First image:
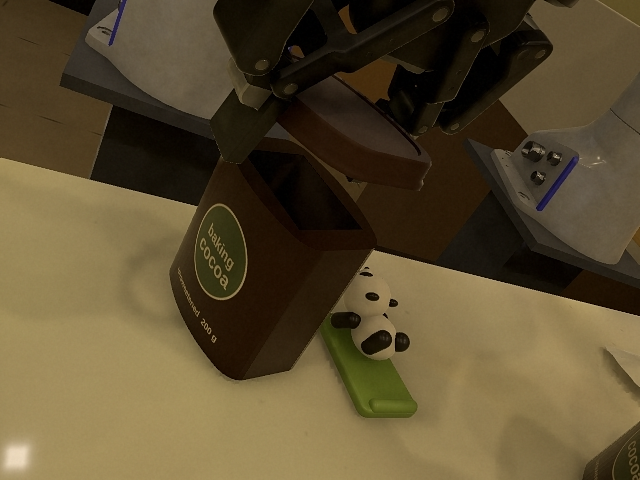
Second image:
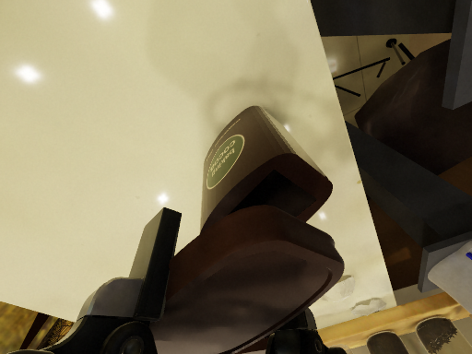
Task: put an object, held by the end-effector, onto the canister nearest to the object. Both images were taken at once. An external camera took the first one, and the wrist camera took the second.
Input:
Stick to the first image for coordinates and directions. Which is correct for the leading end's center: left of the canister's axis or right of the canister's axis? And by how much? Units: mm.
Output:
6.5 mm left
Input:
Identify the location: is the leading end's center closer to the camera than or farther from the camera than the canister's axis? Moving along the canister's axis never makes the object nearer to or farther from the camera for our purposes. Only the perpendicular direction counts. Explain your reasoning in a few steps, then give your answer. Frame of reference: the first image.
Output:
The first image: leading end at [322, 122], canister at [301, 188]
The second image: leading end at [228, 289], canister at [263, 215]
Let g be the gap along the axis, d the offset away from the first image's camera, and s the offset to the right in the first image
s ≈ -6.5 mm
In the first image it looks 29.5 mm out along the axis: 0.89 g + 0.46 d + 0.01 s = 29.5
In the second image it looks -25.2 mm across the axis (right is positive): 0.98 d - 0.18 s = -25.2
Solving: g = 47.1 mm, d = -26.9 mm
Answer: closer
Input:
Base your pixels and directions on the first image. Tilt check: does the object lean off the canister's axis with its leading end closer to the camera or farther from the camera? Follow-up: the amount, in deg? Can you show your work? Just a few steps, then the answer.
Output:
If it were straight, the object would be seen about 69° from end-on
It's seen about 75° from end-on
Its rear end leans 75 - 69 = 6° farther from the camera, so its leading end points closer to the camera
Answer: 6° closer
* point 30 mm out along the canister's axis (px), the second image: [274, 255]
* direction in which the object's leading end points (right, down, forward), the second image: [-0.21, -0.56, 0.80]
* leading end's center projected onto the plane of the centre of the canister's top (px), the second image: [222, 215]
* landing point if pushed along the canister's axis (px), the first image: [277, 205]
